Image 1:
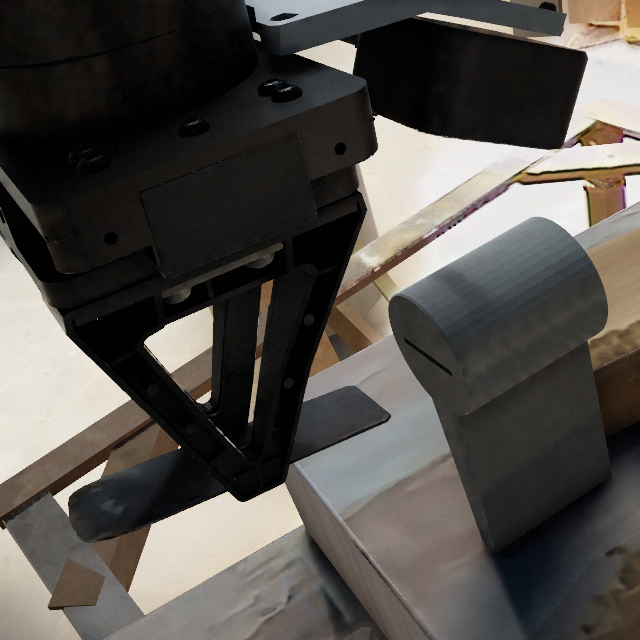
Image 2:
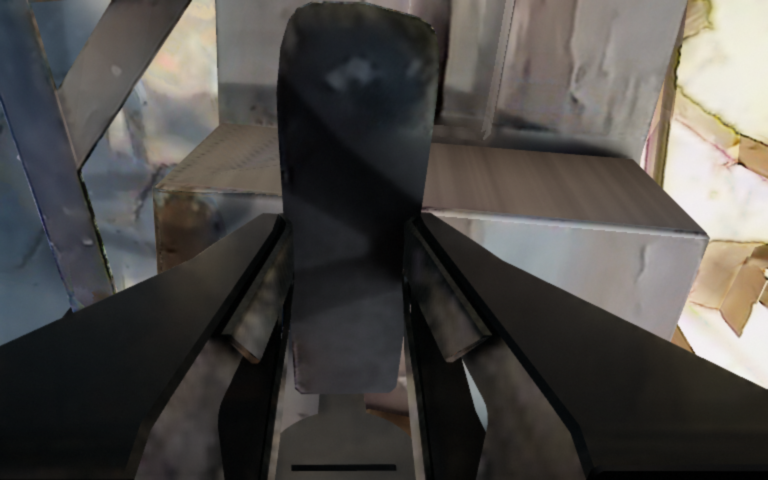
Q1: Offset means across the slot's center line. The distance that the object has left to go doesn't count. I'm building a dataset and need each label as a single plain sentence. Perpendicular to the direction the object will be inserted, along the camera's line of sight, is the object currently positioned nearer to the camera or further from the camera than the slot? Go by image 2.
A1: It is positioned further from the camera.

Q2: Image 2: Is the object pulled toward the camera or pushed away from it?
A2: pushed

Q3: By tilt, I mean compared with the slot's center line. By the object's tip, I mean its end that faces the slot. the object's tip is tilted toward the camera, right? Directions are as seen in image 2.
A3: no

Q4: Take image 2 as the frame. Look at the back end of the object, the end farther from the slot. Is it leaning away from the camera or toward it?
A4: Toward it

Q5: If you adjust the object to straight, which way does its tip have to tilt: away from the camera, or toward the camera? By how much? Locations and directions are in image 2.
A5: Toward the camera, 10 degrees
